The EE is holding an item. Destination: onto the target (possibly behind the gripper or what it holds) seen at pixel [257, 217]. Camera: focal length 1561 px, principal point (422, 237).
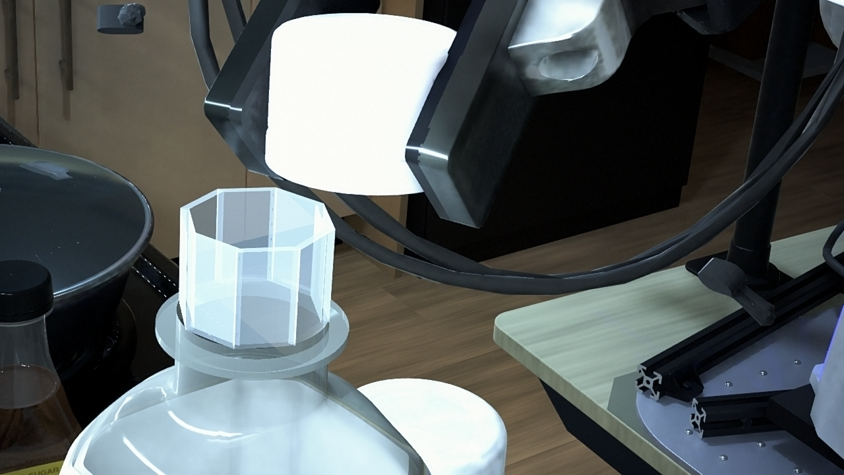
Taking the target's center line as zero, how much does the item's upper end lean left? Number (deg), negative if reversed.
0

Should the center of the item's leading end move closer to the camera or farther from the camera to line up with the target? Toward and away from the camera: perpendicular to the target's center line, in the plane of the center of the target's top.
farther

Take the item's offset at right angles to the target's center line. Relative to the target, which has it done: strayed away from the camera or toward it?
toward

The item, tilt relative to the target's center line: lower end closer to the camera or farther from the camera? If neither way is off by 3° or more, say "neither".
closer
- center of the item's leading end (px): (365, 164)
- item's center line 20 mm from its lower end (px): (372, 41)
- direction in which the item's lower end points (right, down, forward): [-0.07, 0.94, 0.35]
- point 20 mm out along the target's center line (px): (260, 106)
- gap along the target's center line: 14.6 mm
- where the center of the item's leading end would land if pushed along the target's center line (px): (359, 246)
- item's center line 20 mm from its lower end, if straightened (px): (373, 45)
